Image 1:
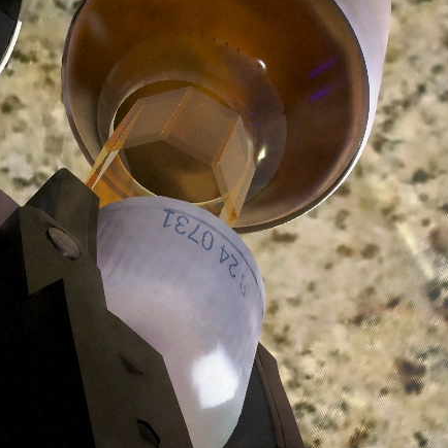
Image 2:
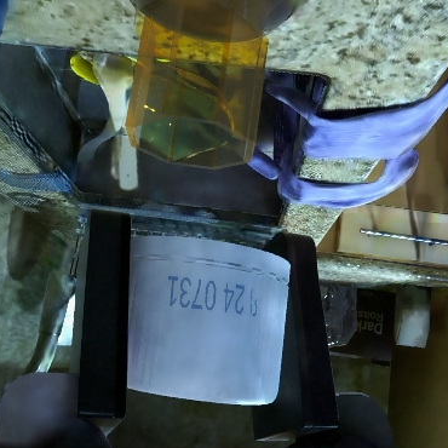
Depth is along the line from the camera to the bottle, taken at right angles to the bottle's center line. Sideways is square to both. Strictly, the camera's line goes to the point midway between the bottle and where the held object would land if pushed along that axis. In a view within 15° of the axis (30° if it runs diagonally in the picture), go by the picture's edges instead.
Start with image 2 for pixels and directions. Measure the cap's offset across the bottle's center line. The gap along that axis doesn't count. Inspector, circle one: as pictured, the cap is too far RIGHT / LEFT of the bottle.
Right
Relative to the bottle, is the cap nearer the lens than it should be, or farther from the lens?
Farther
